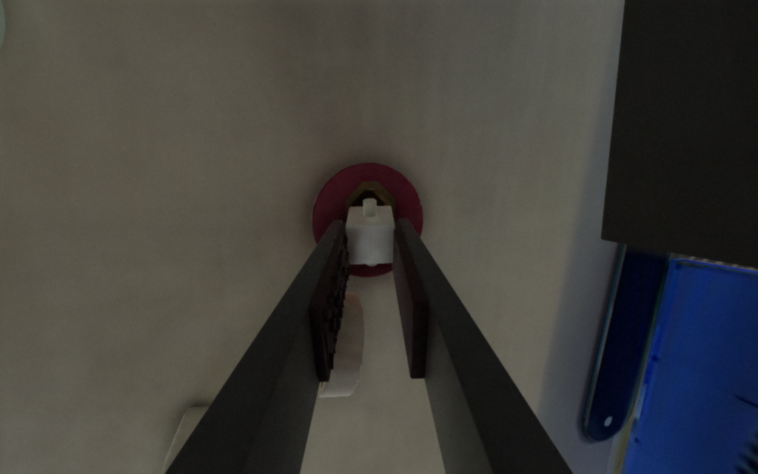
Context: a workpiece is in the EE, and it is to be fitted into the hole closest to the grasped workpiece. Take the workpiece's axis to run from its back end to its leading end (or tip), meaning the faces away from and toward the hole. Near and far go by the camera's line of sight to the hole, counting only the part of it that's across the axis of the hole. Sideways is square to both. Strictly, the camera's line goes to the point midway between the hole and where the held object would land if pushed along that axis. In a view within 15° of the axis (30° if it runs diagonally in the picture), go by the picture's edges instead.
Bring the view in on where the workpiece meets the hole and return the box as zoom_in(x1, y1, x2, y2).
zoom_in(300, 180, 420, 300)
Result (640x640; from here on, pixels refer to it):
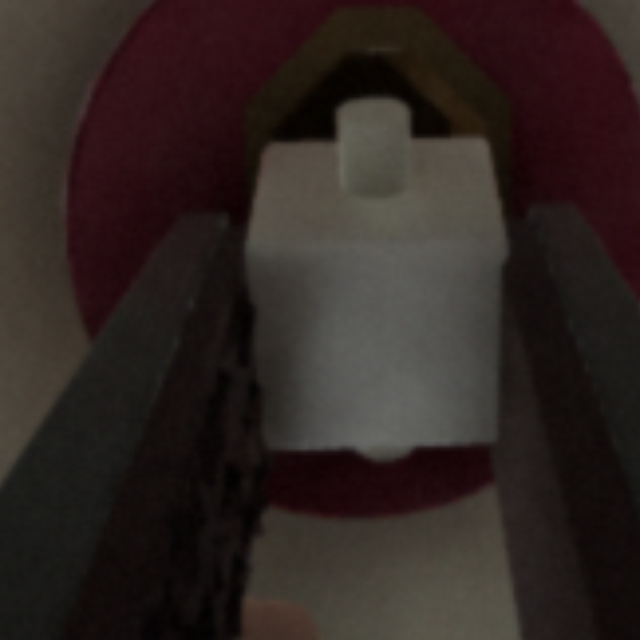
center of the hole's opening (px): (383,226)
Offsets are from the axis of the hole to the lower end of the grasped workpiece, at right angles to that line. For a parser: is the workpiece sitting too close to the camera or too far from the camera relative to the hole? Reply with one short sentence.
It is too close to the camera.
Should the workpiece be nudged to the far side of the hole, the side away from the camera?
Yes
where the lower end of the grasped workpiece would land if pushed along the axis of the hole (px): (358,225)
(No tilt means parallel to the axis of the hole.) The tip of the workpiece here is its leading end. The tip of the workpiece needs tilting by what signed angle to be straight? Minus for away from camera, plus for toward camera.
+4.7°
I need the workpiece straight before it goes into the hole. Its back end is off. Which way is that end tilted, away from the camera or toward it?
Toward the camera.
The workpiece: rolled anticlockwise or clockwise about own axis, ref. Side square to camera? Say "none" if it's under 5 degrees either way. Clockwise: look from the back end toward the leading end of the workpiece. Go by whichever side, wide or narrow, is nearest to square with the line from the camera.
none
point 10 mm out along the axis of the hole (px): (417,239)
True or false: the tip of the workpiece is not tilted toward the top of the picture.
False
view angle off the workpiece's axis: 27.5 degrees
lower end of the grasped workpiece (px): (379,234)
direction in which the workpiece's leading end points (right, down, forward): [-0.03, -0.51, 0.86]
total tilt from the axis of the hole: 25.4 degrees
